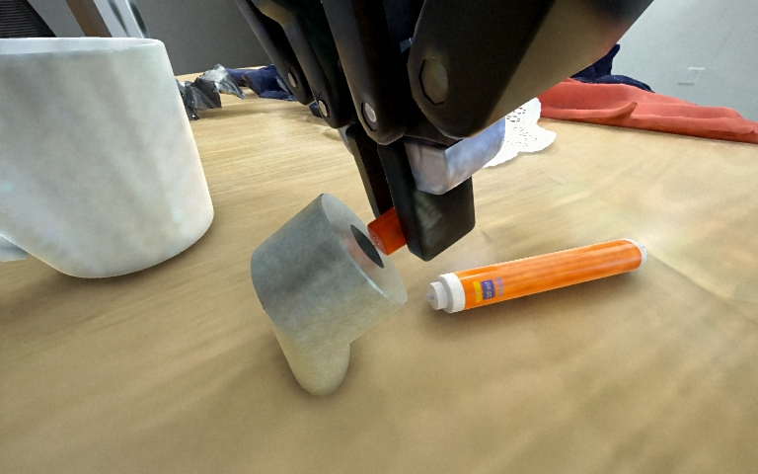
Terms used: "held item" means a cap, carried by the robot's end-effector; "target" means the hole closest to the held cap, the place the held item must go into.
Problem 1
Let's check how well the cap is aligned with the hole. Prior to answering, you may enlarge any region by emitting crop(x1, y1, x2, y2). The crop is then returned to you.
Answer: crop(320, 200, 420, 300)
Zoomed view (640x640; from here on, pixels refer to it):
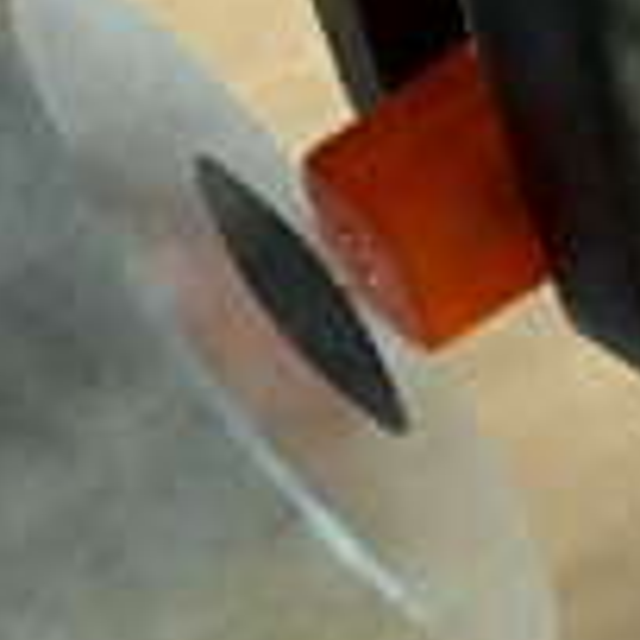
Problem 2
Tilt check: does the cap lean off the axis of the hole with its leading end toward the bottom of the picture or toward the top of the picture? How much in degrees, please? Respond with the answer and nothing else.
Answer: 4° up
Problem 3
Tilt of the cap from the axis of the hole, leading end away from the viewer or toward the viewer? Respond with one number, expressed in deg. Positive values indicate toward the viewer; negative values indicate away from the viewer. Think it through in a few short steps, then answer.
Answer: If it were straight, the cap would be seen about 80° from end-on
It's seen about 104° from end-on
Its tail end leans 104 - 80 = 24° away from the viewer, so its leading end points toward the viewer
=> 24
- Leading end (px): [360, 259]
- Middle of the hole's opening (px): [303, 293]
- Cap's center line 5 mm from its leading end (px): [443, 205]
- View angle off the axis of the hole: 77°
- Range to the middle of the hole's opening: 8.1 cm
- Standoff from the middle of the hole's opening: 3.2 mm
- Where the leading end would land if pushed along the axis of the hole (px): [309, 299]
